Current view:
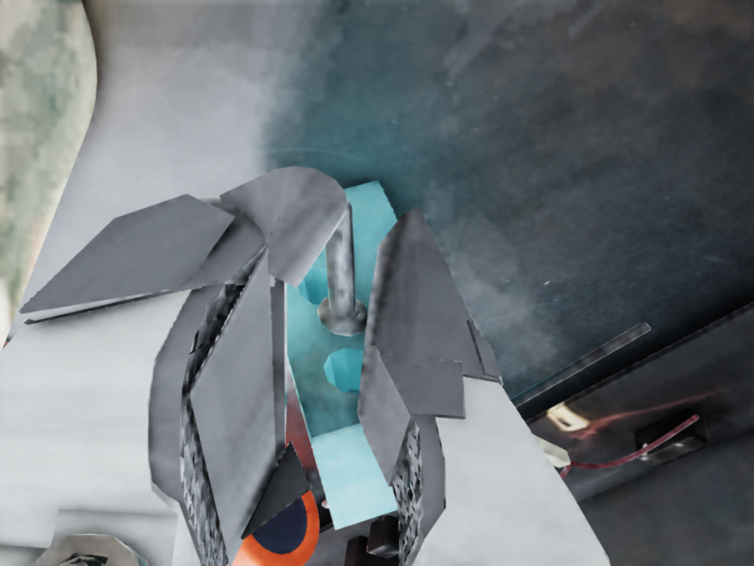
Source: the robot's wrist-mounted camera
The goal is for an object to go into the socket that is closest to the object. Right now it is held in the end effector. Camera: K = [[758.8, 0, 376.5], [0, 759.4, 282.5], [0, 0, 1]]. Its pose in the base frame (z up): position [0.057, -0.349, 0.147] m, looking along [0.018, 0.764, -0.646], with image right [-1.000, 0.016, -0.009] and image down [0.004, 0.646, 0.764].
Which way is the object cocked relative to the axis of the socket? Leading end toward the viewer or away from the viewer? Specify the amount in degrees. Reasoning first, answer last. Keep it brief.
Leading end at [343, 319]
10 mm back along its center line: [340, 267]
If it were straight, that would be at [336, 275]
The difference has a component of 7.3 px away from the viewer
At about 5.4 px/mm, that's 7.3 / 5.4 = 1.4 mm
Its back end leans asin(1.4 / 10) = 8° that way, so its leading end points toward the viewer
Answer: toward, 8 degrees

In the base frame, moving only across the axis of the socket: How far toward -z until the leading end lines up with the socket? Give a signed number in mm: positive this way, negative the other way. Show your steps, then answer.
Move to the right ≈ 0.0 mm, along [-0.98, -0.05, -0.17]
Move away from the viewer ≈ 0.1 mm, along [0.17, 0.01, -0.99]
z: 0.0 × -0.17 + 0.1 × -0.99 = -0.1 mm
Answer: 0.1

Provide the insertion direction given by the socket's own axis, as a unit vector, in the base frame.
[-0.05, 1.00, 0.00]

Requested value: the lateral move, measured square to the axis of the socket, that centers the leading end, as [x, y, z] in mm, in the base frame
[0.1, 0.0, -0.1]

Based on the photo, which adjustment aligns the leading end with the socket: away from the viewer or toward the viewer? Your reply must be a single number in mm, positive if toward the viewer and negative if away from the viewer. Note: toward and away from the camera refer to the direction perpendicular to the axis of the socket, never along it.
-0.1

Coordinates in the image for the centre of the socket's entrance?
[351, 370]

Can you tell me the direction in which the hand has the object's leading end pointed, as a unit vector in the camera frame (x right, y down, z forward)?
[0.01, 0.75, 0.66]

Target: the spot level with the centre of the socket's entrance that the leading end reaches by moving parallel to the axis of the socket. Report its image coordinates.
[352, 370]

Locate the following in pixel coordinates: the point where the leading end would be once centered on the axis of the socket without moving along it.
[343, 319]
